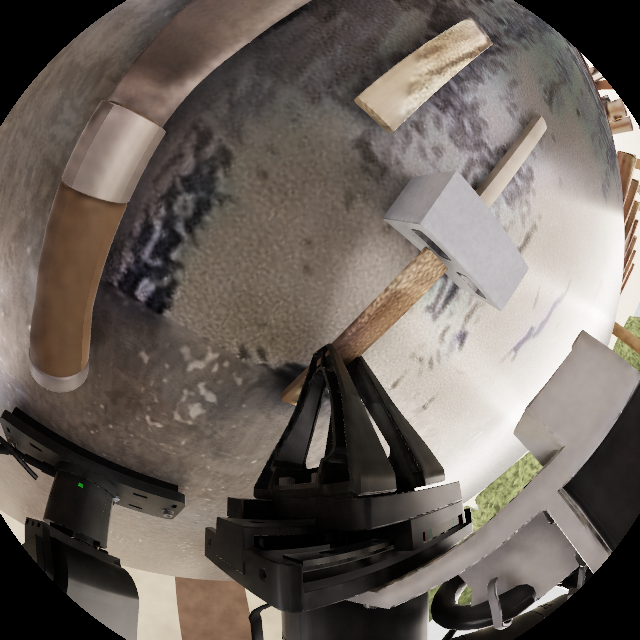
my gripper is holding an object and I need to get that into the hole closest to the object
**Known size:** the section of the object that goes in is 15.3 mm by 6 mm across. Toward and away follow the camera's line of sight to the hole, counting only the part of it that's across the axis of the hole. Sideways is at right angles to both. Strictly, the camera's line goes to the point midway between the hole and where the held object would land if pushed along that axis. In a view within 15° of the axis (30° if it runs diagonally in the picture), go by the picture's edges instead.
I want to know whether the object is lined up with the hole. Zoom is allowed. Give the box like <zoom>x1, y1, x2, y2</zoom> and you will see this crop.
<zoom>300, 190, 500, 390</zoom>
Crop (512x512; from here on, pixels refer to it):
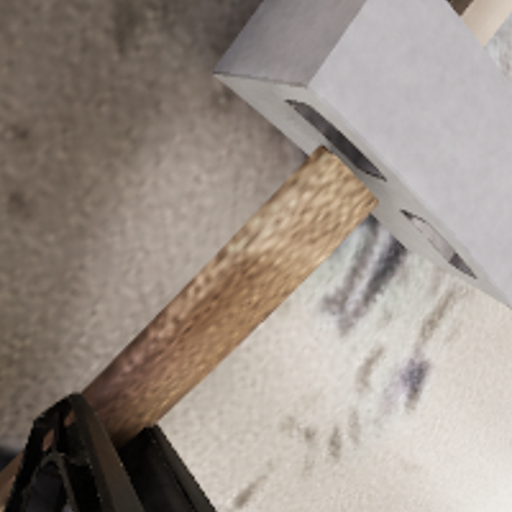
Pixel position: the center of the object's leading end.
(352, 173)
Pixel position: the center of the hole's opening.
(338, 140)
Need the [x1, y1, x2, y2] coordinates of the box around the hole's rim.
[292, 104, 380, 176]
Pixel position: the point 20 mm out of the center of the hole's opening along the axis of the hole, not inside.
(269, 237)
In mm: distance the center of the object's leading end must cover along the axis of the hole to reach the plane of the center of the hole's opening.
2.3 mm
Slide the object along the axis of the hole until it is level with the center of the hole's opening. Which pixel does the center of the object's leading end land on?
(359, 163)
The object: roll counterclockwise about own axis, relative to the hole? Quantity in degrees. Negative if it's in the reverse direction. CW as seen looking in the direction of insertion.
-9
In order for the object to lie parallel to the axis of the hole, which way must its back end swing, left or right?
right
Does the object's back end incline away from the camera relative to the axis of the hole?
yes
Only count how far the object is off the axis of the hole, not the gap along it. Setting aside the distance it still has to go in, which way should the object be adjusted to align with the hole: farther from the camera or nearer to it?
Nearer
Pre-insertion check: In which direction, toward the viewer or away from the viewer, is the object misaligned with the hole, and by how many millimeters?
Away from the viewer, 4.6 mm
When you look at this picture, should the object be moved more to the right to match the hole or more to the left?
left
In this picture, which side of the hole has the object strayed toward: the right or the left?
It has strayed toward the right.
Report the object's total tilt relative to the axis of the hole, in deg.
12°
